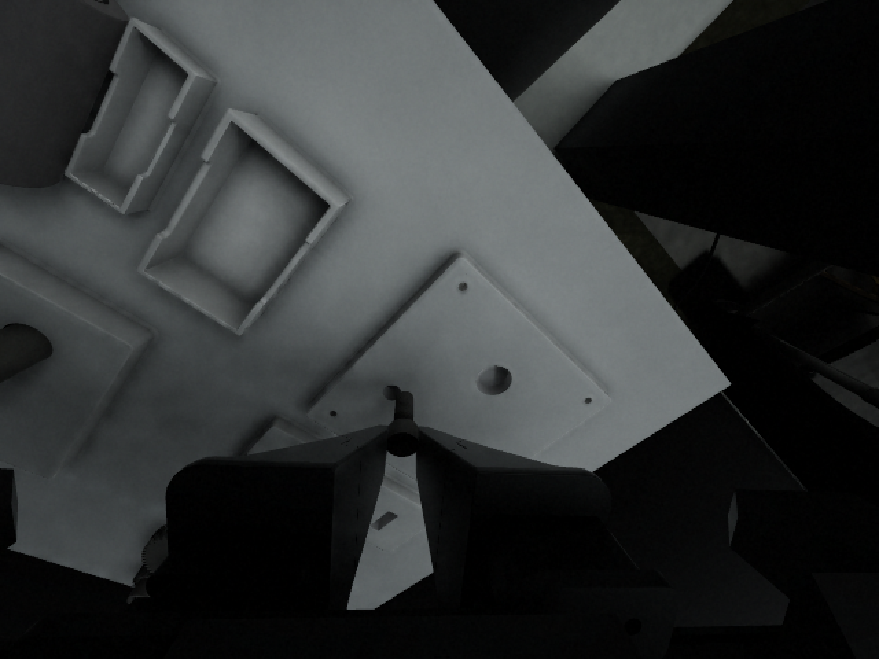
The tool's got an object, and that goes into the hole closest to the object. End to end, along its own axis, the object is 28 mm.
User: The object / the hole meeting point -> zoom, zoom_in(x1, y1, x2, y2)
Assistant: zoom_in(350, 330, 490, 470)
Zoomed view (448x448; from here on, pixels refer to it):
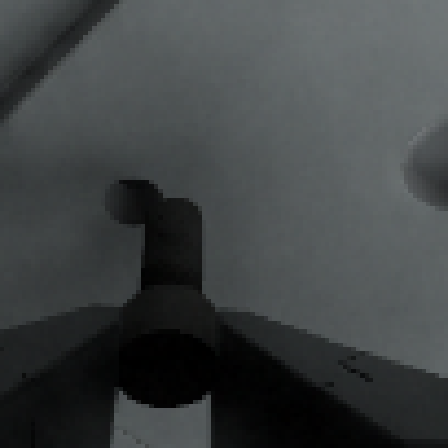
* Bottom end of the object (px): (174, 220)
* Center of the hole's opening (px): (133, 202)
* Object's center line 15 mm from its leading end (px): (170, 293)
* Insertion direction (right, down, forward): [-0.05, -0.47, 0.88]
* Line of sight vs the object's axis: 38°
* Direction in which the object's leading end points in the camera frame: [-0.06, -0.44, 0.89]
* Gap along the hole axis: 9.0 mm
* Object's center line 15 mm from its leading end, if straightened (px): (168, 295)
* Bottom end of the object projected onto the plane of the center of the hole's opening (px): (177, 180)
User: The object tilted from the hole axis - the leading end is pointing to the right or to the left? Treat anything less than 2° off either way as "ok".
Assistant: ok
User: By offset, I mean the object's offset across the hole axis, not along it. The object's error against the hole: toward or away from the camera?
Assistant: Toward
